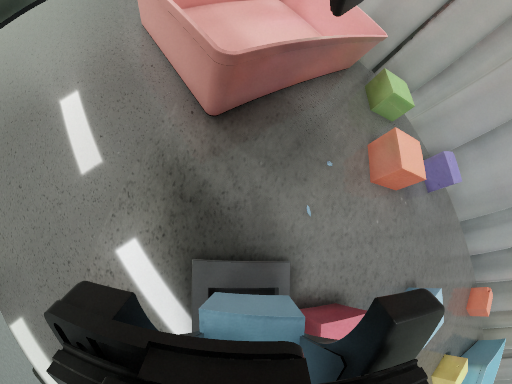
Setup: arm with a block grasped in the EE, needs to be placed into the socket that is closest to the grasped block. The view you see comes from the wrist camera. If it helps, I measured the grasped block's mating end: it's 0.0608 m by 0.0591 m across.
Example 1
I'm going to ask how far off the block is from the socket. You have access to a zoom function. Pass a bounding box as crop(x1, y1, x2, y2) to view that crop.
crop(190, 264, 310, 384)
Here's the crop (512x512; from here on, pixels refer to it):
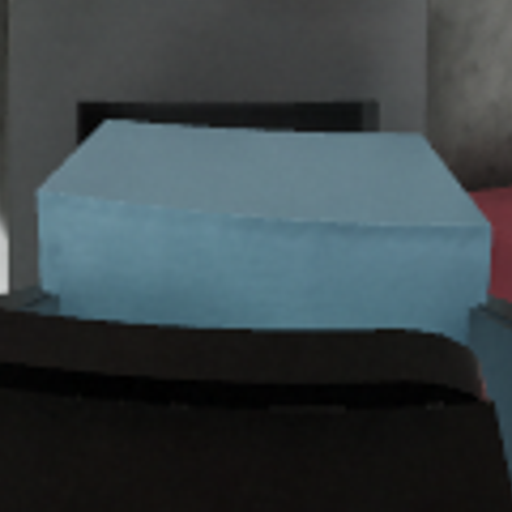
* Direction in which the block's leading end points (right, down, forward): [-0.01, 0.27, 0.96]

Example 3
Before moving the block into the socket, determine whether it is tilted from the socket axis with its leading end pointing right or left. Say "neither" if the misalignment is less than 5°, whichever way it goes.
Right

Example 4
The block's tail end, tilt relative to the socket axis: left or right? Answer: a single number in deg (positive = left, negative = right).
+16
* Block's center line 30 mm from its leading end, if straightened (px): (308, 323)
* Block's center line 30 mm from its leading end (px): (256, 326)
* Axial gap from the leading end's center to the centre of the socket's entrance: 19.3 mm
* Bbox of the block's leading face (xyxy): [102, 119, 422, 399]
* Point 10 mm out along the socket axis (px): (244, 258)
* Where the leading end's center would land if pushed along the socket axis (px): (234, 242)
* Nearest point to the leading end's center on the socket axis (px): (256, 271)
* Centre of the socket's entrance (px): (232, 244)
